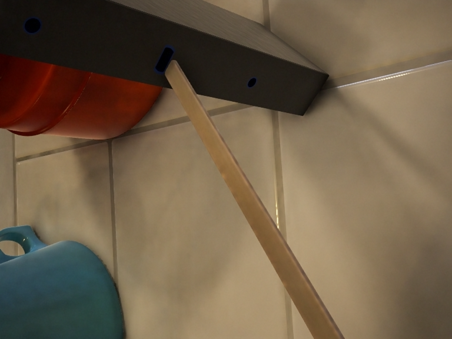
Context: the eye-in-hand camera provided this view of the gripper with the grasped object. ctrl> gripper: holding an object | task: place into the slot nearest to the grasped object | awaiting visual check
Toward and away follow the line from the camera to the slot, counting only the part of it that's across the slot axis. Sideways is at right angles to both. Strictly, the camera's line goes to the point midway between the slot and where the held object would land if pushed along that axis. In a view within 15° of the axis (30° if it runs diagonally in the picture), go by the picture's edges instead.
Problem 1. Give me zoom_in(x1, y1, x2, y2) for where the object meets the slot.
zoom_in(110, 30, 240, 160)
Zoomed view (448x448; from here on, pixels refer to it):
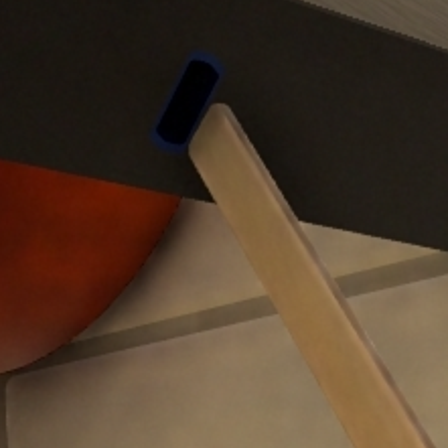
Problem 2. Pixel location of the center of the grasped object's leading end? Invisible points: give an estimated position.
(206, 126)
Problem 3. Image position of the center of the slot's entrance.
(187, 103)
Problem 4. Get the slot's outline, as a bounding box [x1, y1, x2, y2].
[156, 59, 217, 144]
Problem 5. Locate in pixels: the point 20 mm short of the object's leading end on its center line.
(294, 277)
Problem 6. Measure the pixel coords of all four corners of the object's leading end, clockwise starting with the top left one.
(214, 97), (228, 101), (197, 154), (184, 150)
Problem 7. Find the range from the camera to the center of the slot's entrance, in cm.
15.7 cm
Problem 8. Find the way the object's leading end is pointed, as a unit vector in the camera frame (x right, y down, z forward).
[-0.39, -0.68, 0.61]
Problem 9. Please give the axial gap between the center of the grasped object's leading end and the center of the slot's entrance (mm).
3.1
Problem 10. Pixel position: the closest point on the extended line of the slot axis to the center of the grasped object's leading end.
(207, 122)
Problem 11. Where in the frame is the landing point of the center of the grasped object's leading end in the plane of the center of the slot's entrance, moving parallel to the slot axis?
(186, 107)
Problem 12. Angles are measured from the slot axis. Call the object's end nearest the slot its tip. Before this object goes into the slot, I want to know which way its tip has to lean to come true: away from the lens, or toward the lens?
Toward the lens
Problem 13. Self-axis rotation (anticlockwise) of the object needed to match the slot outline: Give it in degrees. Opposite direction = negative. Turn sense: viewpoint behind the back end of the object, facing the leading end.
-2
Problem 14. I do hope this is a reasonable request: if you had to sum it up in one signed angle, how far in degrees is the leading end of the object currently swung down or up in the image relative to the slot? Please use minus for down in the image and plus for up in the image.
+11°
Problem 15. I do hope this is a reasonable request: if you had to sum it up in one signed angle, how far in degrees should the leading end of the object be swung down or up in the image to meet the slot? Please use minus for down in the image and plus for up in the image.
-11°
